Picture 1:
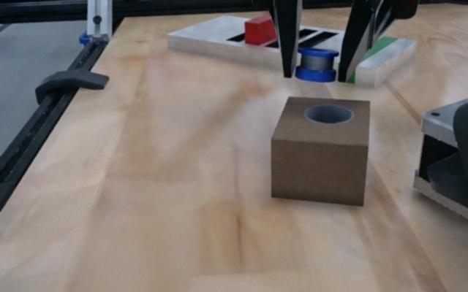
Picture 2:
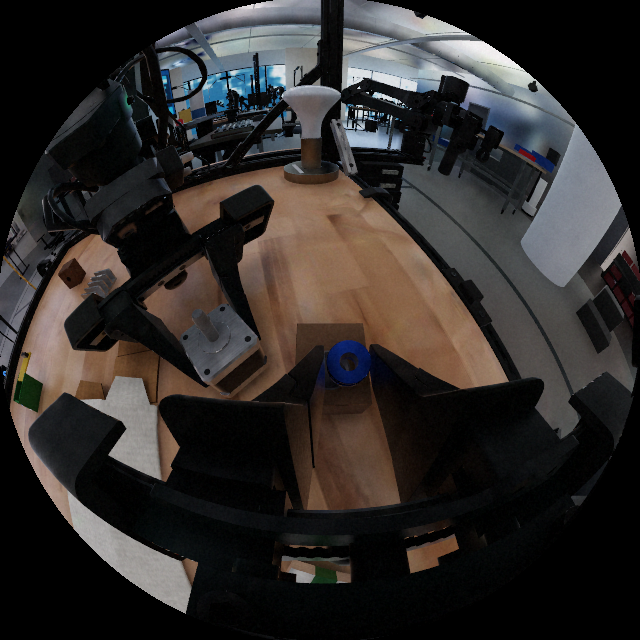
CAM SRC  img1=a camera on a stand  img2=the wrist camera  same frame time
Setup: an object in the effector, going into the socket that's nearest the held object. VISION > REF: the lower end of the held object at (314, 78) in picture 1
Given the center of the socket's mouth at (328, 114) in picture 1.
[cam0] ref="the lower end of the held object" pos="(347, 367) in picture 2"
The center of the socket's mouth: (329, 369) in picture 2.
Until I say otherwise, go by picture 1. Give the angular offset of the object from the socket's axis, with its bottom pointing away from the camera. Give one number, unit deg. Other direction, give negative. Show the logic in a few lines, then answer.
If it were straight, the object would be seen about 71° from end-on
It's seen about 81° from end-on
Its top leans 81 - 71 = 10° away from the camera, so its bottom points towards the camera
=> -10
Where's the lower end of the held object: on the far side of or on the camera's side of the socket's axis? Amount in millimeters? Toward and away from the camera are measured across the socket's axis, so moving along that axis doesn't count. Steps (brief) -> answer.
Picture 1: bottom at (314, 78), socket at (328, 114)
Picture 2: bottom at (347, 367), socket at (329, 369)
Let g be the gap along the axis, d the offset away from picture 1's camera, and s the offset to the right in picture 1
s ≈ -7.4 mm
In picture 1 it looks 17.1 mm out along the axis: 0.92 g + 0.39 d + 0.01 s = 17.1
In picture 2 it looks 2.3 mm out along the axis: 0.36 g - 0.9 d - 0.23 s = 2.3
Solving: g = 16.2 mm, d = 5.8 mm
=> 5.8 mm to the far side
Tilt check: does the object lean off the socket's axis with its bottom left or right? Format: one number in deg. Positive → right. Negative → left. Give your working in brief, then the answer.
Bottom at (314, 78)
10 mm back along its center line: (317, 58)
If it were straight, that would be at (315, 58)
The difference has a component of 1.7 px right
At about 2.09 px/mm, that's 1.7 / 2.09 = 0.8 mm
Its top leans asin(0.8 / 10) = 5° that way, so its bottom points left
=> -5
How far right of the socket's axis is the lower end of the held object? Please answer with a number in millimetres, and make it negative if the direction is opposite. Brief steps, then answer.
Bottom at (314, 78), socket at (328, 114)
Gap along the axis ≈ 16.2 mm
Pushed straight in, it lands at (313, 109)
Its miss has a component of 15.1 px left
Scale that way ≈ 2.03 px/mm
Offset = 15.1 / 2.03 = 7.4 mm
=> -7.4
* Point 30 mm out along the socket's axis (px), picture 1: (331, 54)
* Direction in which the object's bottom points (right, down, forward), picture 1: [-0.08, 0.95, 0.29]
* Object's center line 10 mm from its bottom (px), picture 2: (348, 363)
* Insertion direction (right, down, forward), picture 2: [-0.02, 0.55, 0.83]
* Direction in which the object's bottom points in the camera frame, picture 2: [0.05, 0.39, 0.92]
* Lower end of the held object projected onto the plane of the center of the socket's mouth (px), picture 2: (343, 377)
